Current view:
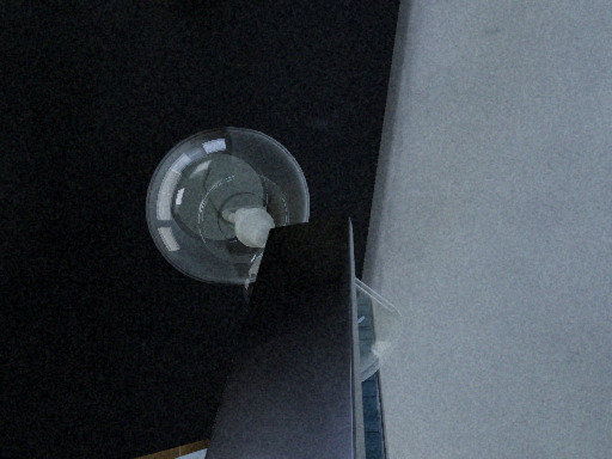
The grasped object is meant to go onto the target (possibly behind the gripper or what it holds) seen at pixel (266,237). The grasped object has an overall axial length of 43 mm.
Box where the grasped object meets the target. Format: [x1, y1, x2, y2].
[230, 190, 380, 340]
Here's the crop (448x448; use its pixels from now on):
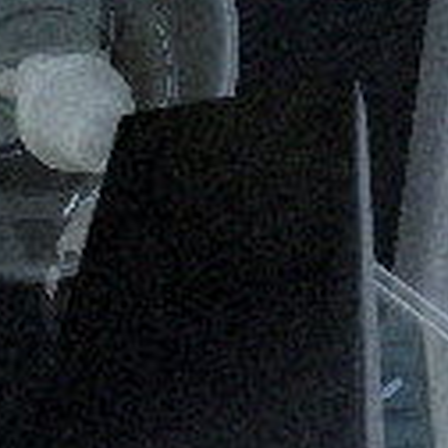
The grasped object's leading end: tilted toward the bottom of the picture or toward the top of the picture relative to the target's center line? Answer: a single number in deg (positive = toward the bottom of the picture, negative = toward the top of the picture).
-11
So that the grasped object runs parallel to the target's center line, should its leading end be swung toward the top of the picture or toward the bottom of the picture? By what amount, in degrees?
Down, 11°
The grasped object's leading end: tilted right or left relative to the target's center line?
Left
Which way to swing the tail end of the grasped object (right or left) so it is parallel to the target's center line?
Left
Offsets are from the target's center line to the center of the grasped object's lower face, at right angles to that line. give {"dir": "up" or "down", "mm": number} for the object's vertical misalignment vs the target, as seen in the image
{"dir": "down", "mm": 4.6}
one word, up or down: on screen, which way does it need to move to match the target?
up
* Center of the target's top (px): x=109, y=143
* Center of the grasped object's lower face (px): x=174, y=244
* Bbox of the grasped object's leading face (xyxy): [36, 106, 292, 372]
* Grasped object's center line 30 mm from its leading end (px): x=346, y=405
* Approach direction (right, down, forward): [-0.41, -0.24, 0.88]
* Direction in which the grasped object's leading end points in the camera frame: [-0.57, -0.40, 0.71]
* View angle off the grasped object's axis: 47°
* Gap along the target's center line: 26.8 mm
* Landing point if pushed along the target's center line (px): x=106, y=175
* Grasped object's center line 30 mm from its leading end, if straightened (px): x=297, y=367
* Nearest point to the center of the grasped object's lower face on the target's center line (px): x=179, y=205
